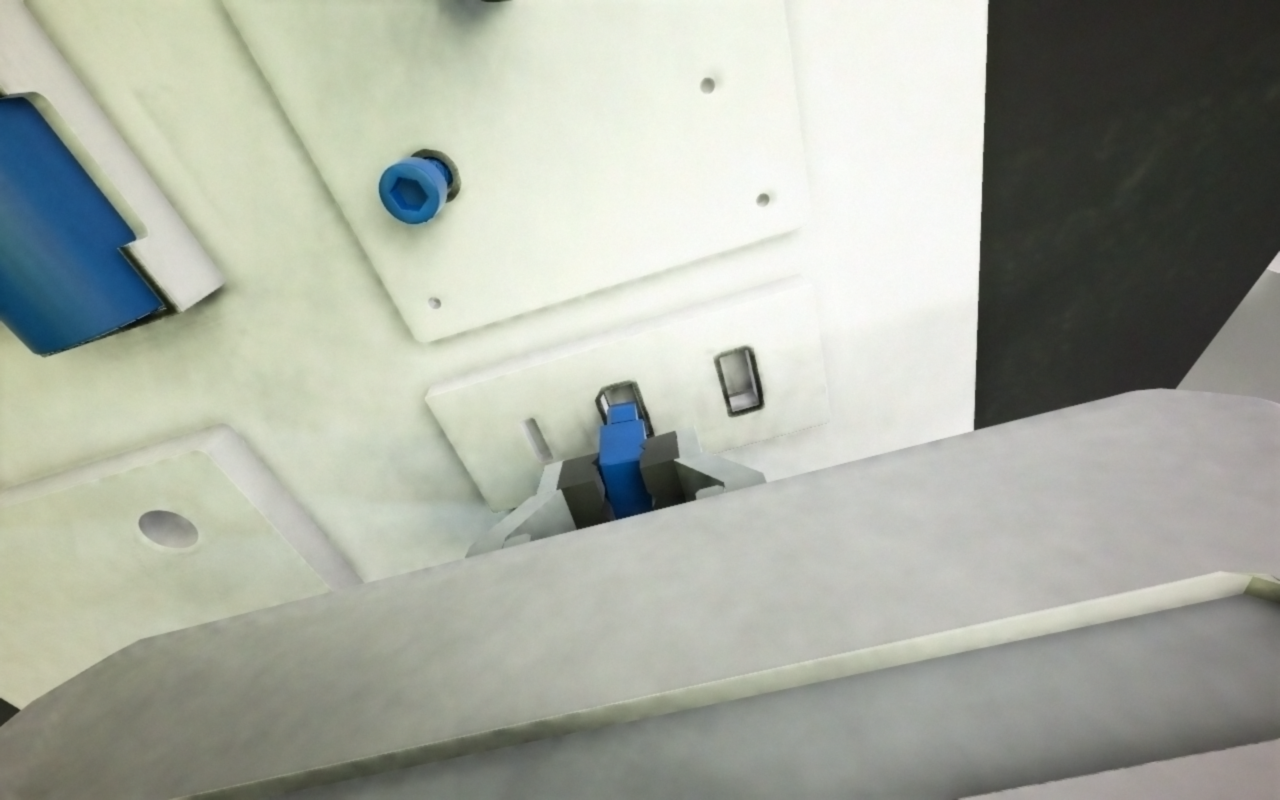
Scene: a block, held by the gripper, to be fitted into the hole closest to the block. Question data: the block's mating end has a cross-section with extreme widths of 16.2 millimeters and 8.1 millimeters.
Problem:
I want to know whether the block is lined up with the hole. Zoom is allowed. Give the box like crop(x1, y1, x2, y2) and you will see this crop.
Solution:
crop(540, 300, 750, 510)
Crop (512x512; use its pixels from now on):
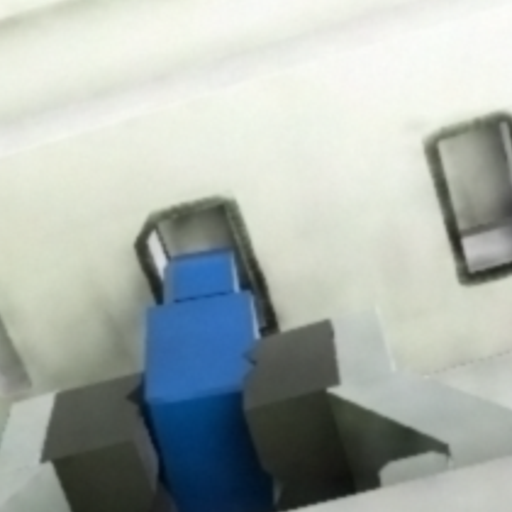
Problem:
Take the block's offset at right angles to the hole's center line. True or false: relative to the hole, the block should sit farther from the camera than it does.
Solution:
True
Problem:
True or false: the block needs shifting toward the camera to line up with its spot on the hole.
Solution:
False
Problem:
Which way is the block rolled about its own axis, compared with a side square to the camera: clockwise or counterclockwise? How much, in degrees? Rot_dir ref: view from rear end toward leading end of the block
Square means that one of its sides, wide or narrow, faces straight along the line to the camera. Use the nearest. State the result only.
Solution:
counterclockwise, 7°
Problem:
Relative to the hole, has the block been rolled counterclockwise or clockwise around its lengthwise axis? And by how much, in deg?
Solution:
clockwise, 7°
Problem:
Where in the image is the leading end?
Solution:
(208, 309)
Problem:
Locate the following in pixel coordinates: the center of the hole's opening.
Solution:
(205, 279)
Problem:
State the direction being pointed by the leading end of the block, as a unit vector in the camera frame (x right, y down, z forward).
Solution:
[-0.05, -0.53, 0.85]
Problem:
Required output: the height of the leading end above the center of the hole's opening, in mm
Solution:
13.5 mm
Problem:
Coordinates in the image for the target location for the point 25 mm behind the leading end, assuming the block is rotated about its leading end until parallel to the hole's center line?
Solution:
(218, 451)
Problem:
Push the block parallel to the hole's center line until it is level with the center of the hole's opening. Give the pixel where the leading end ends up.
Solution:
(203, 247)
